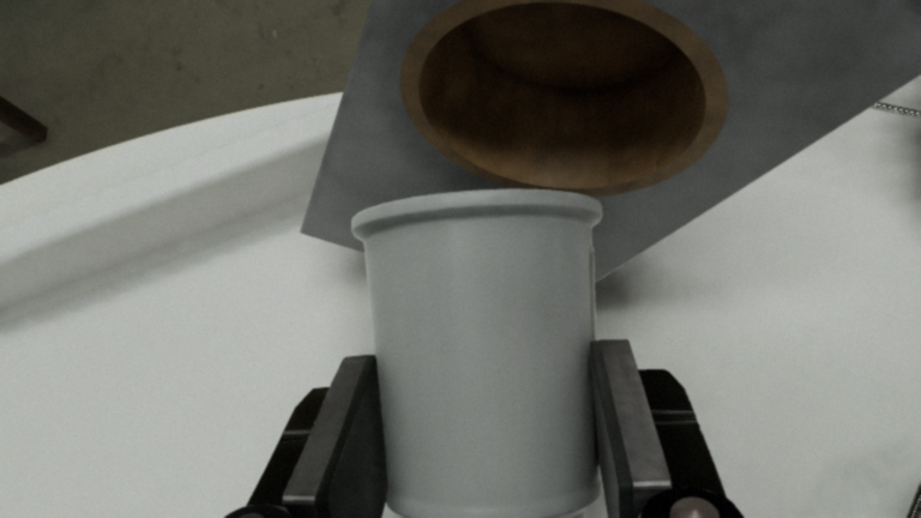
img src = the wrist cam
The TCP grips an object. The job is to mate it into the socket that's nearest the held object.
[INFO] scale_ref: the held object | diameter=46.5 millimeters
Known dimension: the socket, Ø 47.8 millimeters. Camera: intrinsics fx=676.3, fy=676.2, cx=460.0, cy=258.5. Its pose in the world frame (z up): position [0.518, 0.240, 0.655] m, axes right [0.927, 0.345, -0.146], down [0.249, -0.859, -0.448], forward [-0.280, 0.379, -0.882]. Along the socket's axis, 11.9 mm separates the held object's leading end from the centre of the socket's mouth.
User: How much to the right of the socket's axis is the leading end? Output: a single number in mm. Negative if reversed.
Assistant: -11.0
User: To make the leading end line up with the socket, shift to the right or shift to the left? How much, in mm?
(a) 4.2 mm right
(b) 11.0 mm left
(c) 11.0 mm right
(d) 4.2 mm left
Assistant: c
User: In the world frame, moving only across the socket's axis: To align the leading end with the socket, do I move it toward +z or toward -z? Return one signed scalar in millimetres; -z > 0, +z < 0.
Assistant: -16.6
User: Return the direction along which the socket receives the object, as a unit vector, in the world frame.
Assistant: [-0.18, 0.98, 0.00]
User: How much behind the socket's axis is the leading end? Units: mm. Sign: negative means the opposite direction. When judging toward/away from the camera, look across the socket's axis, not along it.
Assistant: 18.7
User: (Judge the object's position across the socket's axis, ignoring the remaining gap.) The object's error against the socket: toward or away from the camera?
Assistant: Away
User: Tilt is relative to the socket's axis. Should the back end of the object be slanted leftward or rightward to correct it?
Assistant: It should be slanted leftward.
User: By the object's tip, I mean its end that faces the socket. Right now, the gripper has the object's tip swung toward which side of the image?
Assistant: Left
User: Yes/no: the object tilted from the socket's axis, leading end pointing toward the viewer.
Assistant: yes
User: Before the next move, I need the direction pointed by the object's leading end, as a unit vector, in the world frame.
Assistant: [-0.33, 0.87, 0.36]
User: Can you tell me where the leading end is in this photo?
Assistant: (475,215)
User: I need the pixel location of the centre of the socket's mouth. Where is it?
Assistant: (556,112)
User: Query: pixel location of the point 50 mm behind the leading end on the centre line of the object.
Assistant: (492,487)
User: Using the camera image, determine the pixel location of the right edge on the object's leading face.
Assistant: (599,207)
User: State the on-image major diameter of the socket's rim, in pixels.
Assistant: 288 px
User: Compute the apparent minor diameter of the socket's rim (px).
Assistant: 185 px
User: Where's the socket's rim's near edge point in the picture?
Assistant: (582,4)
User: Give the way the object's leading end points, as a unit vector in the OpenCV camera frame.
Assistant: [-0.06, -0.99, 0.11]
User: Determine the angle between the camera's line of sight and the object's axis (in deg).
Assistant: 80.2°
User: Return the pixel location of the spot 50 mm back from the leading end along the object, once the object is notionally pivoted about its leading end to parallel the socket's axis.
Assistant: (422,488)
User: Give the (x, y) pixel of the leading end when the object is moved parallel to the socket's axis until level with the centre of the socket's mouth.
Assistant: (486,162)
